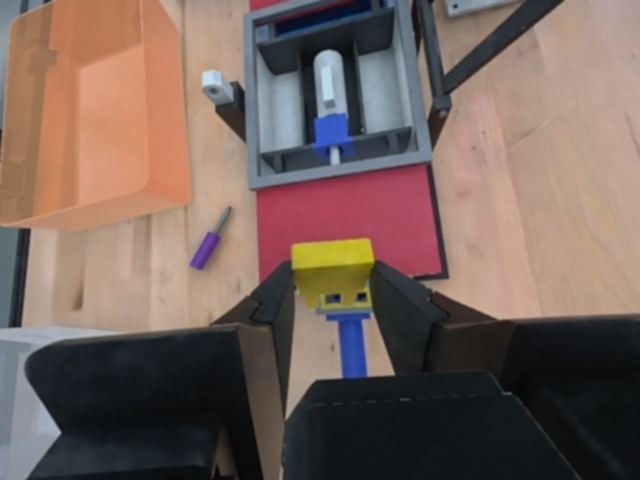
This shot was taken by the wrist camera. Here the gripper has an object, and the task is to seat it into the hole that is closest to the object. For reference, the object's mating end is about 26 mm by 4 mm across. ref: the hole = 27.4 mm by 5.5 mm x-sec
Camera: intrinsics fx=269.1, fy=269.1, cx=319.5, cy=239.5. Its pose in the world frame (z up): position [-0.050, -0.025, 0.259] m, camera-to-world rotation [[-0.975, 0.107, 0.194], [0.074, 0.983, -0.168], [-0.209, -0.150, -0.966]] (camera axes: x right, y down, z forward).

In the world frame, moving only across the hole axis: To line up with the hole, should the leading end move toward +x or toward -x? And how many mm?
5.7 mm -x
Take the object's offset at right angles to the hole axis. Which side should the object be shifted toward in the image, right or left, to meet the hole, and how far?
Right, 5.6 mm
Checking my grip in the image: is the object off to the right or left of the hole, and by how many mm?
Left, 5.6 mm
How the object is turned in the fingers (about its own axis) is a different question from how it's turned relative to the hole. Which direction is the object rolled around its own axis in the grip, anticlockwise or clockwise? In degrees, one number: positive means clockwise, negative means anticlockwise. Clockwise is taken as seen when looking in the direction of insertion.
-2
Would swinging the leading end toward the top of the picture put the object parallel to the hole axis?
yes
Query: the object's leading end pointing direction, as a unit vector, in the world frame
[0.20, 0.38, -0.90]
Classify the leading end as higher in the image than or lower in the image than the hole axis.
lower
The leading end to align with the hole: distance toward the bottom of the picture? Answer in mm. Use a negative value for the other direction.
-2.4
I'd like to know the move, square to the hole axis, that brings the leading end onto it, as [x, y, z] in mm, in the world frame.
[-5.7, -1.9, 0.0]
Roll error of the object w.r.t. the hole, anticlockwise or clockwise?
anticlockwise
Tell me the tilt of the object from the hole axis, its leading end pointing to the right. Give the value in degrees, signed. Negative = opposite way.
-10
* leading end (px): (329, 305)
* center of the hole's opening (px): (345, 298)
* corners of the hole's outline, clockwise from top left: (324, 294), (366, 291), (367, 302), (325, 304)
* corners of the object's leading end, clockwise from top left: (307, 305), (351, 301), (351, 305), (308, 309)
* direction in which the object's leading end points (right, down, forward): [0.02, 0.53, 0.85]
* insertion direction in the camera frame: [0.21, 0.15, 0.97]
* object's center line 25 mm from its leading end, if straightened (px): (320, 310)
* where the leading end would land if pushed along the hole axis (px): (337, 301)
